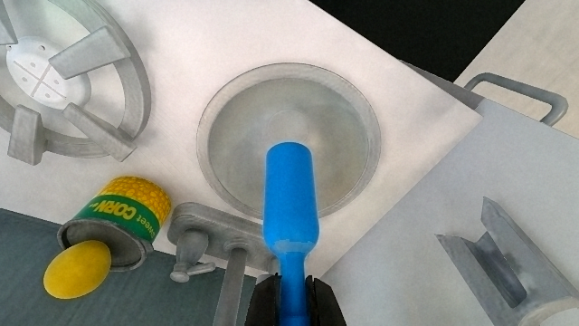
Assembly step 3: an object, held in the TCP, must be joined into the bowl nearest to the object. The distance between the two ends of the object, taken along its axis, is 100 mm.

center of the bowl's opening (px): [289, 160]
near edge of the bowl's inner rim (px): [287, 78]
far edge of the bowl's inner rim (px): [290, 216]
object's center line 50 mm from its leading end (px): [290, 224]
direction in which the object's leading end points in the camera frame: [-0.03, -0.81, 0.58]
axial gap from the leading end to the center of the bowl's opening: 39 mm
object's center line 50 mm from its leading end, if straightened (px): [289, 205]
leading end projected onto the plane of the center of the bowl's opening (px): [288, 130]
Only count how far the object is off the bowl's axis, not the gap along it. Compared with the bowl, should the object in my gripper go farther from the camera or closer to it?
It should go farther from the camera.
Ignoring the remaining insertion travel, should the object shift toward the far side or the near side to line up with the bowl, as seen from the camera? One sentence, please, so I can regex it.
It should shift toward the far side.
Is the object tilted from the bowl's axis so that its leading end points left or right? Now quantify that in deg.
left, 0.4 deg
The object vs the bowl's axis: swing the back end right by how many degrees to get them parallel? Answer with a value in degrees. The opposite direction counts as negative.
-0.4
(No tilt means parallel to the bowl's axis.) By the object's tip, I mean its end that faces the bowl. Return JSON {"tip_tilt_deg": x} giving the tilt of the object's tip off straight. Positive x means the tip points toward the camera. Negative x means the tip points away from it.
{"tip_tilt_deg": 21.2}
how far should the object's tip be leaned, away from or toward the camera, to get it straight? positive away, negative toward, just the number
+21.2°
